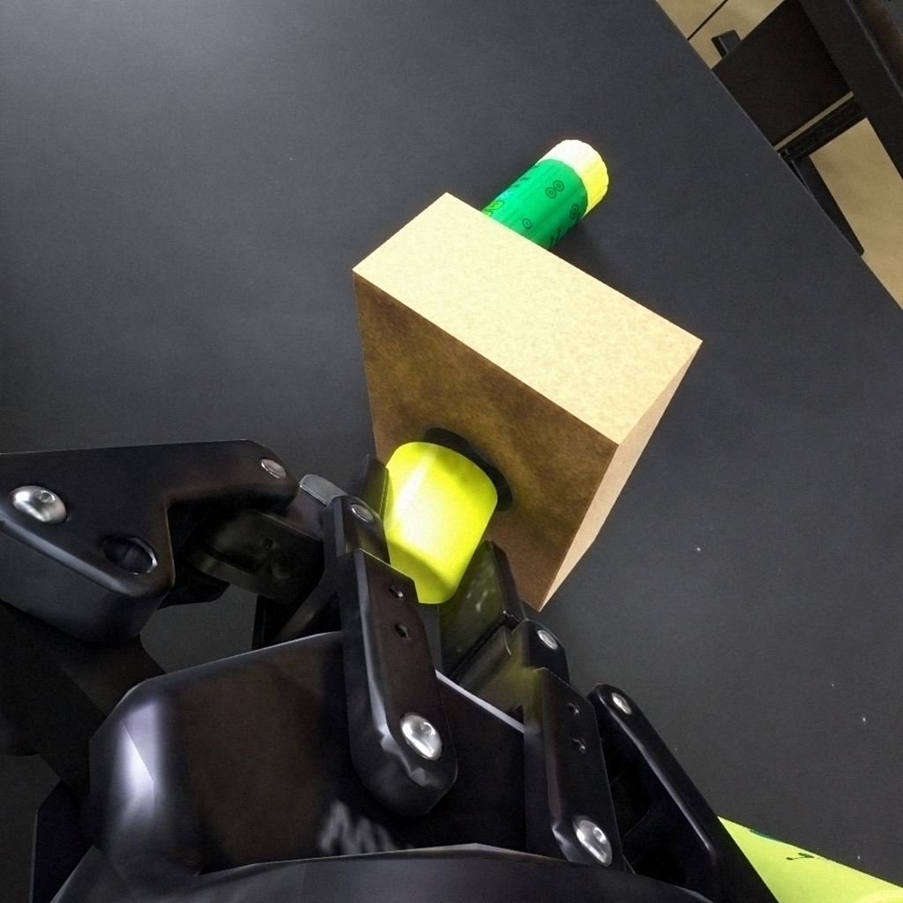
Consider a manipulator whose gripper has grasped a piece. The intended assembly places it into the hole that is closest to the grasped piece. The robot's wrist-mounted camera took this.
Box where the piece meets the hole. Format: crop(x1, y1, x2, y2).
crop(300, 330, 600, 630)
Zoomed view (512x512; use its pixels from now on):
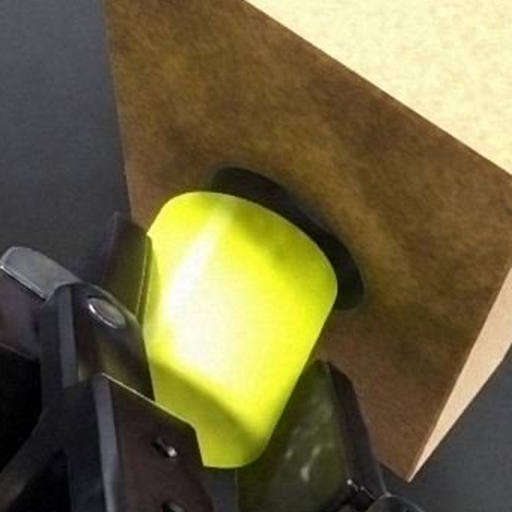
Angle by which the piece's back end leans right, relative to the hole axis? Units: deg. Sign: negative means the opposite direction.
13
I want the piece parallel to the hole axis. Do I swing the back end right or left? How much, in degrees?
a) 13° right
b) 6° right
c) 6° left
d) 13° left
d
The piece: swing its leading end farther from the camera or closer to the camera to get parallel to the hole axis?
closer
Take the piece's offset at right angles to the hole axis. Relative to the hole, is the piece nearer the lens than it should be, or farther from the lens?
Nearer
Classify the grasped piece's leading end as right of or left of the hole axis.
left
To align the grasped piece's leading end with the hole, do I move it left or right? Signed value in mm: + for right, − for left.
2.7
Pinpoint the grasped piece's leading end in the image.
(246, 257)
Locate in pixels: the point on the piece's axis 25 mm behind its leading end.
(177, 388)
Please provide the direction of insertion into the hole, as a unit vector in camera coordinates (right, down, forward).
[0.63, -0.67, 0.40]
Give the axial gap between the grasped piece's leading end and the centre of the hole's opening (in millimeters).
8.6 mm
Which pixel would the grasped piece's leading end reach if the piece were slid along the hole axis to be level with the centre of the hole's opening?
(280, 221)
